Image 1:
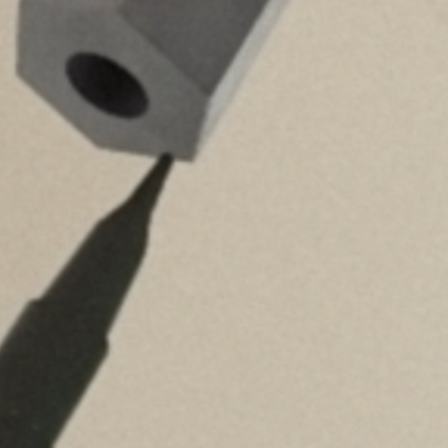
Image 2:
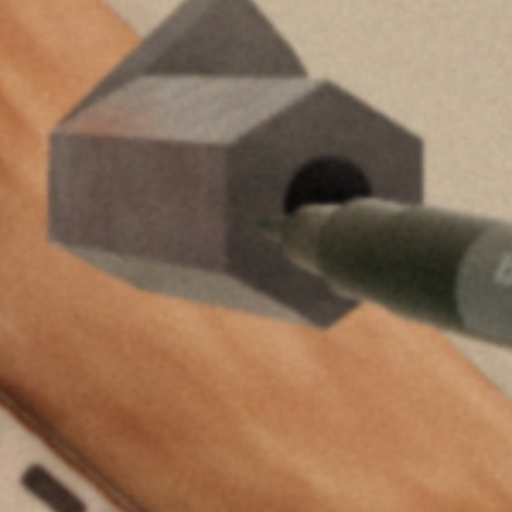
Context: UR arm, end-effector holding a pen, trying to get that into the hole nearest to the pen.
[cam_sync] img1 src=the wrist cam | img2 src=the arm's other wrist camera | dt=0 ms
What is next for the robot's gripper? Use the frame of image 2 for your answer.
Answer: Tilt the pen's tail end 2° toward the top of the picture, pivoting on its leading end. Shift the pen 2.8 mm toward the top of the picture and 9.6 mm further from the camera. Then push it straight in.
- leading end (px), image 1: (171, 151)
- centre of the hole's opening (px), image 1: (106, 86)
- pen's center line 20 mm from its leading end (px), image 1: (80, 304)
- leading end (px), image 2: (259, 223)
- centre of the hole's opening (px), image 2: (329, 204)
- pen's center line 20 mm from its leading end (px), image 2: (348, 244)
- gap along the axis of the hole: 4.4 mm
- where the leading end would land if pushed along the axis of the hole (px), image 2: (241, 220)
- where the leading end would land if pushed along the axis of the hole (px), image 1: (190, 120)
